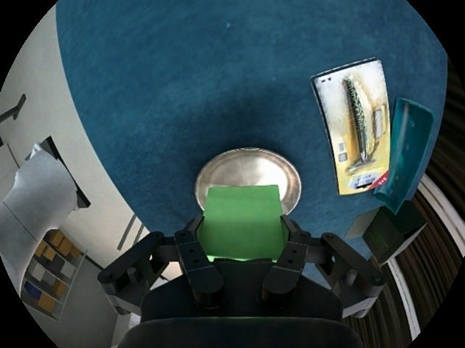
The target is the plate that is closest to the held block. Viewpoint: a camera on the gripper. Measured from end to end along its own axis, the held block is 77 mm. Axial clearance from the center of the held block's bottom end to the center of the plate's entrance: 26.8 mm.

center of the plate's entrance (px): (248, 196)
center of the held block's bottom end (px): (243, 205)
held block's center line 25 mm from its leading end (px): (244, 223)
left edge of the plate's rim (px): (197, 198)
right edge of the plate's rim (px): (298, 193)
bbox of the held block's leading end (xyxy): [207, 184, 278, 221]
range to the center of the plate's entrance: 21.8 cm
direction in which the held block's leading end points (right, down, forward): [0.01, -0.63, 0.77]
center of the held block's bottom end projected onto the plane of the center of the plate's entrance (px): (243, 189)
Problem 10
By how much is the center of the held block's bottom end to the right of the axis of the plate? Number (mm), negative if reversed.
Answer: -6.3
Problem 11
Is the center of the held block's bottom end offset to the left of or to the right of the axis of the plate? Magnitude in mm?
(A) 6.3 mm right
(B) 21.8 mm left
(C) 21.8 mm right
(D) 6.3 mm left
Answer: D
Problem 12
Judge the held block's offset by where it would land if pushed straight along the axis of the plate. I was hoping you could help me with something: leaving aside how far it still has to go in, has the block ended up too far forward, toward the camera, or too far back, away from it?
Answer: forward
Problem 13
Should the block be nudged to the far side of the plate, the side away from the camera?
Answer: Yes
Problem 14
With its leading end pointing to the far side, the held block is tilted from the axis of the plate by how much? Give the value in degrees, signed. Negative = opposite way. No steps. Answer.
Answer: -3
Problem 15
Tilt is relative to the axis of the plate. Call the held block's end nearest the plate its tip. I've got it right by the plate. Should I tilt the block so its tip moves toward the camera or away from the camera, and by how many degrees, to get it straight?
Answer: Tip away from the camera, 3°
